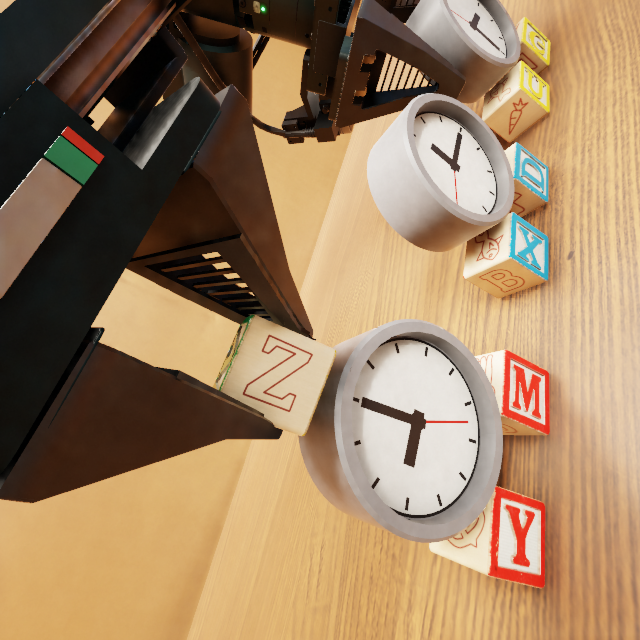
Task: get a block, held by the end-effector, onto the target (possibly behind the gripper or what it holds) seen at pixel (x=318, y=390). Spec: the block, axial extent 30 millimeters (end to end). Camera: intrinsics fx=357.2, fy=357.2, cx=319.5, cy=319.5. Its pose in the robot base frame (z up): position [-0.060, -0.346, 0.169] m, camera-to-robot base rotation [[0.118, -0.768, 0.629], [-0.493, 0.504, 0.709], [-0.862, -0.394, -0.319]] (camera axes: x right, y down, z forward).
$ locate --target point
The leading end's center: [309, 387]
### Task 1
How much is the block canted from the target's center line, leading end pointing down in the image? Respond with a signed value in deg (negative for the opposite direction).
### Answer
0
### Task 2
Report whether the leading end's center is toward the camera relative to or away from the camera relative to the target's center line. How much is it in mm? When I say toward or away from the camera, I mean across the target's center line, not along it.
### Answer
0.5 mm toward
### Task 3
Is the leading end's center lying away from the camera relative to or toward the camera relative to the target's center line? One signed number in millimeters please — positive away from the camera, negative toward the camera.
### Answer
-0.5
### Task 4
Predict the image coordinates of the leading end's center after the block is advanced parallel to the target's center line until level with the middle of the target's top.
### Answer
[318, 390]
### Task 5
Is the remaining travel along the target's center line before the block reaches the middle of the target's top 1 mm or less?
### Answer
no
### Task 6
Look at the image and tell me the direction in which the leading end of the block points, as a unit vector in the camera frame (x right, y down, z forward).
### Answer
[0.88, 0.40, 0.27]
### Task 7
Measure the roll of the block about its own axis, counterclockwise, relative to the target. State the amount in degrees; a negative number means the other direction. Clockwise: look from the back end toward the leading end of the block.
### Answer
-15
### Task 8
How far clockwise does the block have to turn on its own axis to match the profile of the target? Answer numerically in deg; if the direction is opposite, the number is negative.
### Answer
-15
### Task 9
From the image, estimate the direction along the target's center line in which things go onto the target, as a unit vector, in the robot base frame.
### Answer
[0.00, 0.00, -1.00]
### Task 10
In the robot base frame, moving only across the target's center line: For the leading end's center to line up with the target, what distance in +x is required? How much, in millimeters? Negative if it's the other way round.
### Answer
0.5
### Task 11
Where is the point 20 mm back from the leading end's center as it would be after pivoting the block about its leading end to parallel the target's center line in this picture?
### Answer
[257, 367]
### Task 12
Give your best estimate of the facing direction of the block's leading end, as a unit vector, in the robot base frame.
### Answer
[-0.03, -0.04, -1.00]
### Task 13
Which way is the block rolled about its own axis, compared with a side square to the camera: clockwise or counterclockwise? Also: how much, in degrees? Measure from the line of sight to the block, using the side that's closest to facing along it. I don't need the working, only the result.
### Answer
1 deg clockwise
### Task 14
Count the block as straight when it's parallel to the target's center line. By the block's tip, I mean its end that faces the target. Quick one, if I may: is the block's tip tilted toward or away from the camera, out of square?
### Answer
Toward
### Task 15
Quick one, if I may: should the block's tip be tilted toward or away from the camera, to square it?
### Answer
Away
